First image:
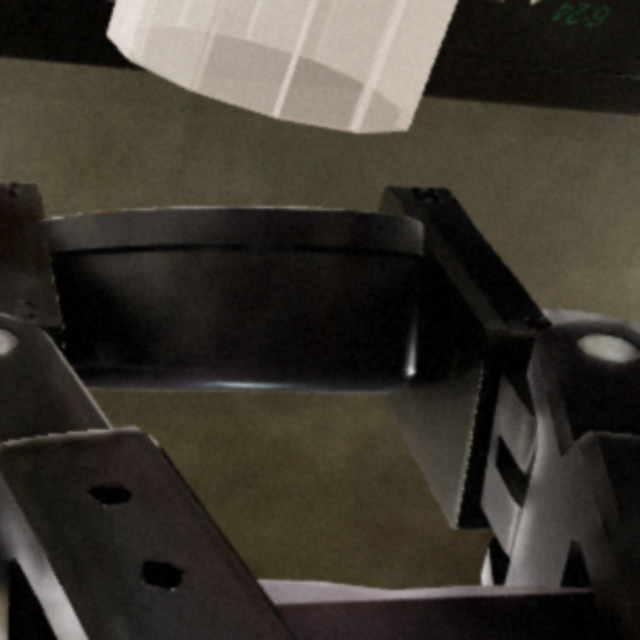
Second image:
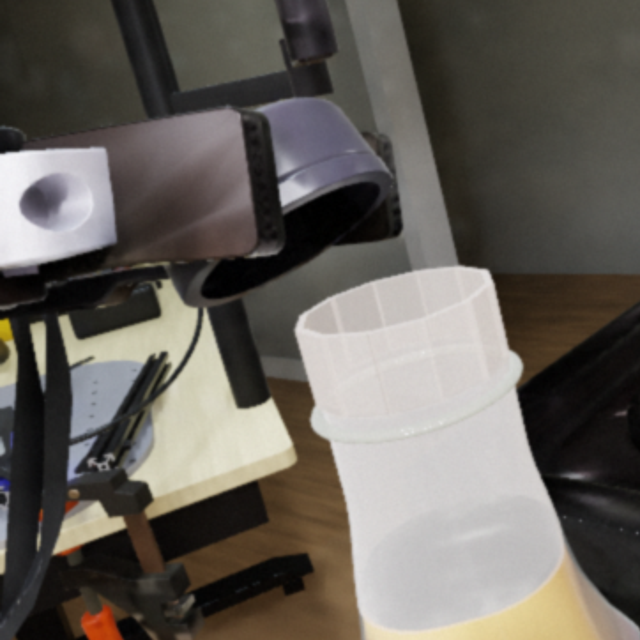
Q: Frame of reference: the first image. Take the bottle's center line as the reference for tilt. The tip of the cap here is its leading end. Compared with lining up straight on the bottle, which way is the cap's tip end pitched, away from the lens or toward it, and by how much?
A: Away from the lens, 23.8°

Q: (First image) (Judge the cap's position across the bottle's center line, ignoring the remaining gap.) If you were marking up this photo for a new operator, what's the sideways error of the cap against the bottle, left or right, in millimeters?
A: Right, 1.3 mm

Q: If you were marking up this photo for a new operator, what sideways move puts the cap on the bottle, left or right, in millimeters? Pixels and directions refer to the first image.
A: Left, 1.3 mm

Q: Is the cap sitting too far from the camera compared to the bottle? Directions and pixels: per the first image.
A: No

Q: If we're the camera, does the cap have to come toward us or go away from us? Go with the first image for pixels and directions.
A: away from us

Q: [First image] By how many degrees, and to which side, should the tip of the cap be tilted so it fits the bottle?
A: 18.2° to the right

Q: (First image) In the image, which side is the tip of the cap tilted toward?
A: Left
